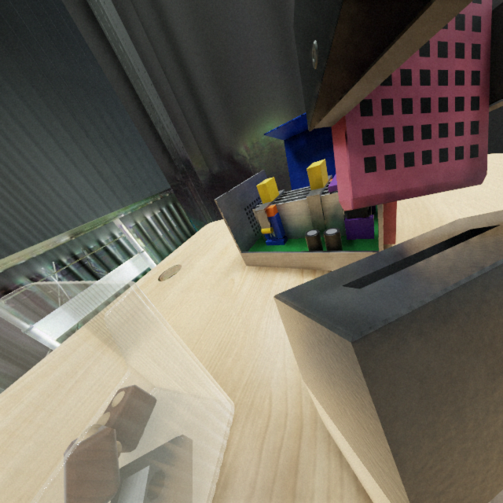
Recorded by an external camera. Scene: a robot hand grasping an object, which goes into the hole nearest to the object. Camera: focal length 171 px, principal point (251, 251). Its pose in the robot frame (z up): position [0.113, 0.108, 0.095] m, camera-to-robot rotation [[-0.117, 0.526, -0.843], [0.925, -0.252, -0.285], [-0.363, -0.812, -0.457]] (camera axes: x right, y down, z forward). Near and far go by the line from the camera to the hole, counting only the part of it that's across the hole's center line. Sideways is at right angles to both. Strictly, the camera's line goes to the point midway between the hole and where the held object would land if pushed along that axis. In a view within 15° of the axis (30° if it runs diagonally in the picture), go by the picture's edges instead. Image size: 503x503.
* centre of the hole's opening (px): (424, 254)
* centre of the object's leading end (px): (418, 196)
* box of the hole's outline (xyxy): [341, 224, 501, 289]
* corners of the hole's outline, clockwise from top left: (341, 286), (470, 229), (501, 224), (359, 289)
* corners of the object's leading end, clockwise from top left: (342, 211), (466, 187), (484, 184), (353, 209)
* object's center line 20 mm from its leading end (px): (416, 129)
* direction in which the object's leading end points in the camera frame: [0.18, 0.97, 0.16]
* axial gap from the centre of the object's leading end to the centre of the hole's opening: 18 mm
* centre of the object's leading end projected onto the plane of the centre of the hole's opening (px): (438, 249)
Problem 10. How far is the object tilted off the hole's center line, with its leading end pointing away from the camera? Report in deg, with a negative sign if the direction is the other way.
1
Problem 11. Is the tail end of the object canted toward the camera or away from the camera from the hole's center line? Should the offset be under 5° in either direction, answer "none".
none
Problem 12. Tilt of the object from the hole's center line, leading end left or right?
left
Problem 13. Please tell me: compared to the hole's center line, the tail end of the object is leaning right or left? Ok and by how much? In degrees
14° right
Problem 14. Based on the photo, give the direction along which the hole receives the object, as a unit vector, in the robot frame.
[0.48, 0.08, -0.88]
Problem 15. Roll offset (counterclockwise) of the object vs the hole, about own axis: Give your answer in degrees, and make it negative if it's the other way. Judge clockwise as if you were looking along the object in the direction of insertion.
1
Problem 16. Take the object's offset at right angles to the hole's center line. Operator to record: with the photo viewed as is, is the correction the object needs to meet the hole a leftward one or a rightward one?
Leftward
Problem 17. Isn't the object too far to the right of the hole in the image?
Yes
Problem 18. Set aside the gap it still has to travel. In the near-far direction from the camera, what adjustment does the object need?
Move it nearer the camera.
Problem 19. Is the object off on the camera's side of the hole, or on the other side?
the other side
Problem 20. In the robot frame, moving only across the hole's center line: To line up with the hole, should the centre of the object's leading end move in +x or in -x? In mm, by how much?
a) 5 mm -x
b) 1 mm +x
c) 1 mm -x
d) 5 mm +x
b
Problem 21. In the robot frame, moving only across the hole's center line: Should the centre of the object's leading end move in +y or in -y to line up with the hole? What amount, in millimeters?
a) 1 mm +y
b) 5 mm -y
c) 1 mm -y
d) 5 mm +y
b
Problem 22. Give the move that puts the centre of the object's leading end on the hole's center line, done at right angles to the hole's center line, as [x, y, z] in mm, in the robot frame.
[1.4, -4.6, 0.4]
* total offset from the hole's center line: 5 mm
